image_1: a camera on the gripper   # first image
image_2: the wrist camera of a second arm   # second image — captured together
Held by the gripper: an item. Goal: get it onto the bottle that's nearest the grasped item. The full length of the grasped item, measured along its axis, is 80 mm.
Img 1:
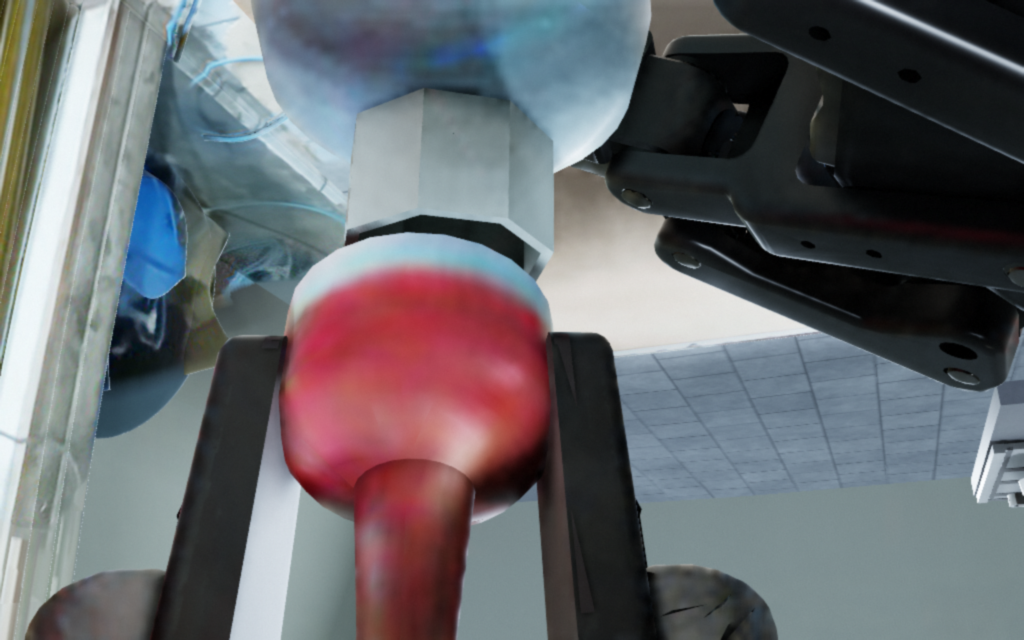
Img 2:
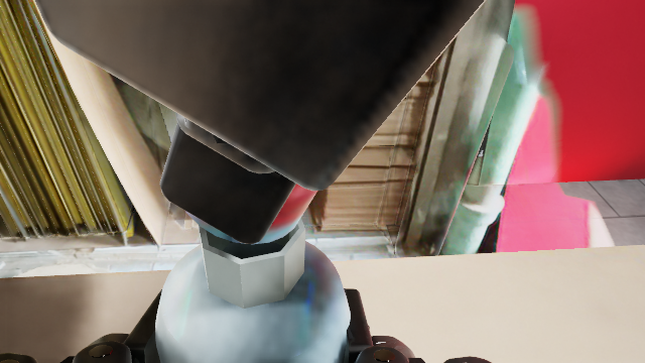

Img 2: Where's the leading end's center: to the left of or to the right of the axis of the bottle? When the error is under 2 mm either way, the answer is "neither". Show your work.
Leading end at (243, 188), bottle at (250, 223)
Gap along the axis ≈ 7.8 mm
Pushed straight on, it lands at (244, 214)
Its miss has a component of 5.6 px to the left
Scale that way ≈ 4.23 px/mm
Offset = 5.6 / 4.23 = 1.3 mm
Answer: neither
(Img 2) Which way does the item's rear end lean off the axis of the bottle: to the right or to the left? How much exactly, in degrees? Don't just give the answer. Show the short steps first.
Leading end at (243, 188)
10 mm back along its center line: (256, 160)
If it were straight, that would be at (240, 153)
The difference has a component of 15.7 px to the right
At about 4.63 px/mm, that's 15.7 / 4.63 = 3.4 mm
Its rear end leans asin(3.4 / 10) = 20° that way, so its leading end points to the left
Answer: 20° right
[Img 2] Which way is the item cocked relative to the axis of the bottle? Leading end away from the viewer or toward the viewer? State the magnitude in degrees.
12° away
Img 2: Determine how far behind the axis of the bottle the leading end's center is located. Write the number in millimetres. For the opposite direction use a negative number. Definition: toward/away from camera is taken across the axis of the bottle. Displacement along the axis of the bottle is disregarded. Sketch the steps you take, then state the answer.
Img 2: leading end at (243, 188), bottle at (250, 223)
Img 1: leading end at (422, 329), bottle at (445, 260)
Let g be the gap along the axis, d the offset away from img 2's camera, and s the offset to the right in img 2
s ≈ -1.3 mm
In img 2 it looks 8.1 mm out along the axis: 0.74 g + 0.68 d + 0.01 s = 8.1
In img 1 it looks -2.4 mm across the axis (right is positive): -0.88 d - 0.47 s = -2.4
Solving: g = 7.8 mm, d = 3.4 mm
Answer: +3.4
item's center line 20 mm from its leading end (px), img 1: (416, 468)
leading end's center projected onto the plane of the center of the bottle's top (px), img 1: (424, 269)
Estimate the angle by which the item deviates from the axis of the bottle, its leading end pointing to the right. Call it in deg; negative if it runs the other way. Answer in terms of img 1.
0
